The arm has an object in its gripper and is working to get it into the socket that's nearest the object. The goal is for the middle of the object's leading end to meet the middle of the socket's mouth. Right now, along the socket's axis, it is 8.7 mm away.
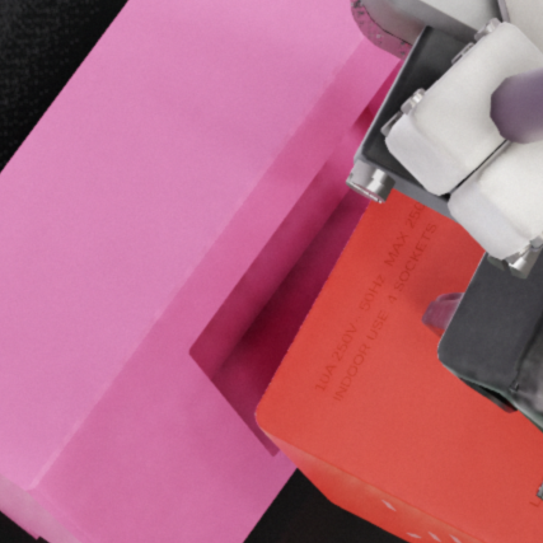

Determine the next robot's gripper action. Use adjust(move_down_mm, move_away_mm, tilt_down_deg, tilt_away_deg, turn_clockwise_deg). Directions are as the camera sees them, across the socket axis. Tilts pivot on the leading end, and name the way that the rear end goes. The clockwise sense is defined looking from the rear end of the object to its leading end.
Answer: adjust(-3.5, -1.7, 6, -5, 3)

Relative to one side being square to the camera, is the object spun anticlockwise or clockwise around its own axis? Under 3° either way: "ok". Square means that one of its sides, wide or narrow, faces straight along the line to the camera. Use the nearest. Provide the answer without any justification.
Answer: Clockwise
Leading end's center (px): (367, 309)
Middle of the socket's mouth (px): (335, 265)
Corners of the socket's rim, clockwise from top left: (402, 57), (468, 188), (273, 458), (187, 351)
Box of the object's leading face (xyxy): [247, 109, 474, 492]
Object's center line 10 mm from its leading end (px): (417, 333)
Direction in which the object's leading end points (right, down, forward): [-0.83, -0.42, 0.35]
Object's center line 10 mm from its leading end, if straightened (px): (413, 338)
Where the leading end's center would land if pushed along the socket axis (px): (327, 284)
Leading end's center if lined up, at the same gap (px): (374, 290)
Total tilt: 7°
